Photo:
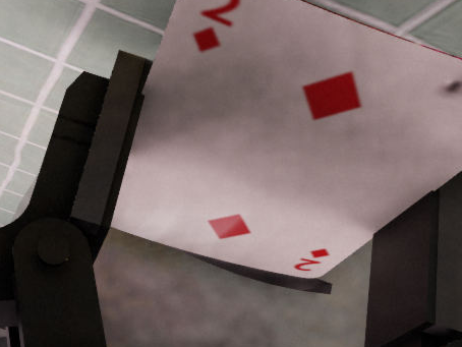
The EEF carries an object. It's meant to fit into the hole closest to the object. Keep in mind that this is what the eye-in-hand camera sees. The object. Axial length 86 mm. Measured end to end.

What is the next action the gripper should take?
Swing the object's back end 13 degrees toward the bottom of the picture, pivoting on its leading end. Shift the object 3.3 mm toward the bottom of the picture and 8.7 mm to the far side. Then push it straight in.
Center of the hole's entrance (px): [227, 259]
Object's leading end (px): [206, 253]
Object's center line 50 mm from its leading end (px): [284, 152]
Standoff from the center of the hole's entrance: 8.8 mm
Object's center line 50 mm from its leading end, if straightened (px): [311, 208]
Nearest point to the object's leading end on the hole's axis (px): [241, 253]
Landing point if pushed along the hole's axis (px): [193, 258]
